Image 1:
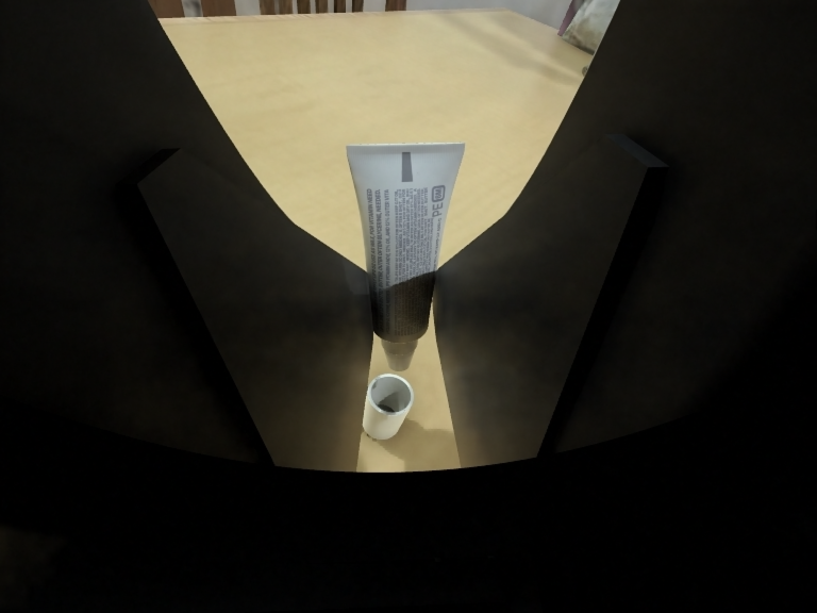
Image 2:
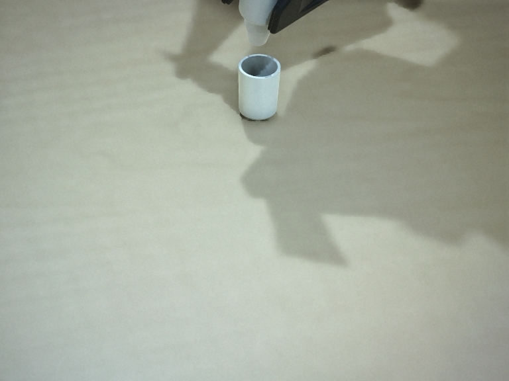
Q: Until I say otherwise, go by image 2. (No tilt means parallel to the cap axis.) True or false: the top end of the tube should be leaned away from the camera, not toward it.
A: True
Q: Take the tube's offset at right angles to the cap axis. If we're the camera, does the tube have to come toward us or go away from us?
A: away from us
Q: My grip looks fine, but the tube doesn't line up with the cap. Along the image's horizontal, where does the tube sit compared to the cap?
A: To the left of it.
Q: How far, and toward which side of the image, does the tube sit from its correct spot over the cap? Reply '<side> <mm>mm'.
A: left 1.2mm
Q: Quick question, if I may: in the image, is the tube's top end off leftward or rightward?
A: It is off 4.3° rightward.
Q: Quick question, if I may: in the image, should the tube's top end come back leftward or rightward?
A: It should come back 4.3° leftward.
